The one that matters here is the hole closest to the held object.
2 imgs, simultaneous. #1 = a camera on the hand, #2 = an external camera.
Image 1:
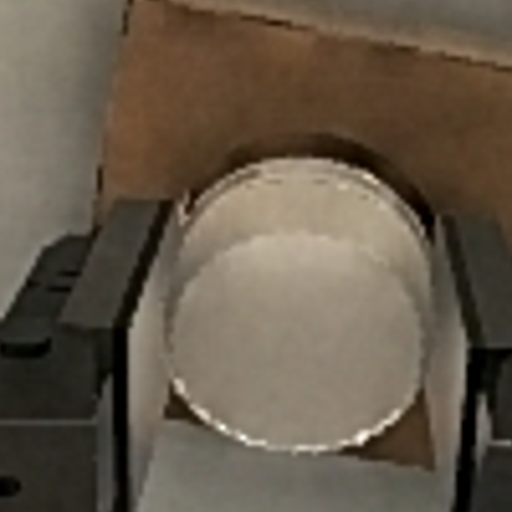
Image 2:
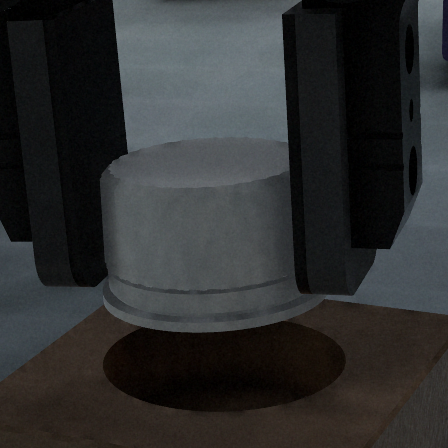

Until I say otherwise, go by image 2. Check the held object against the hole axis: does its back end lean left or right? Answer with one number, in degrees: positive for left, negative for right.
+2
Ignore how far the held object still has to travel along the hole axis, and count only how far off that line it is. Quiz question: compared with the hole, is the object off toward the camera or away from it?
Toward it
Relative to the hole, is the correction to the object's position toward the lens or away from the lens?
Away from the lens
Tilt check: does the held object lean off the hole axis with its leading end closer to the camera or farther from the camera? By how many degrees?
Closer, 1 deg
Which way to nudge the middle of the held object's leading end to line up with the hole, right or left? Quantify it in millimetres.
Right, 0.7 mm
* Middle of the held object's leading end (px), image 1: (303, 282)
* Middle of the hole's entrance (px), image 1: (307, 262)
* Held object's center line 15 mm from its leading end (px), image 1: (299, 335)
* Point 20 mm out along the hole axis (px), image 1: (295, 325)
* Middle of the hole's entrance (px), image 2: (223, 358)
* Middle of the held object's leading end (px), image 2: (215, 290)
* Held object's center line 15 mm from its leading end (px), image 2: (207, 186)
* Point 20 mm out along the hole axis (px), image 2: (218, 224)
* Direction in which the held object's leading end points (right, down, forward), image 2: [0.08, 0.96, 0.28]
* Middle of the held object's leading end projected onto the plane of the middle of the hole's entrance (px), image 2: (218, 363)
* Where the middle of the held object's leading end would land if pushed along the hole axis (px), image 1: (309, 250)
